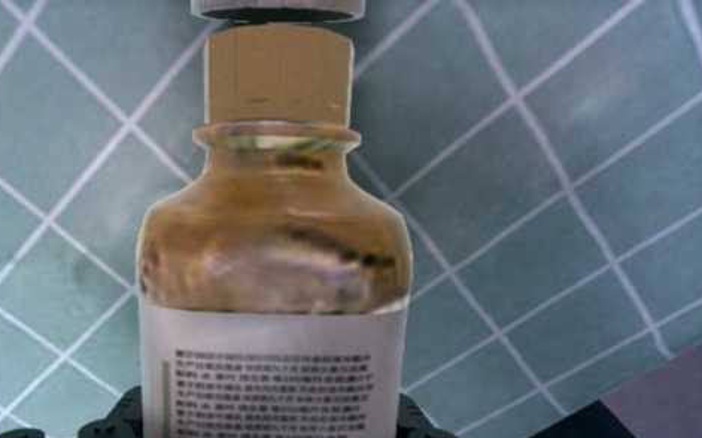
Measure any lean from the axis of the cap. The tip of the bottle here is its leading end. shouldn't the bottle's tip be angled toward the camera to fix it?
yes
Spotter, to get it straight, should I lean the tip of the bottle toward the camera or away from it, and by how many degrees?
Toward the camera, 13°
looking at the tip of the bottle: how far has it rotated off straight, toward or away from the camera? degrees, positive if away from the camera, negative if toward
+13°
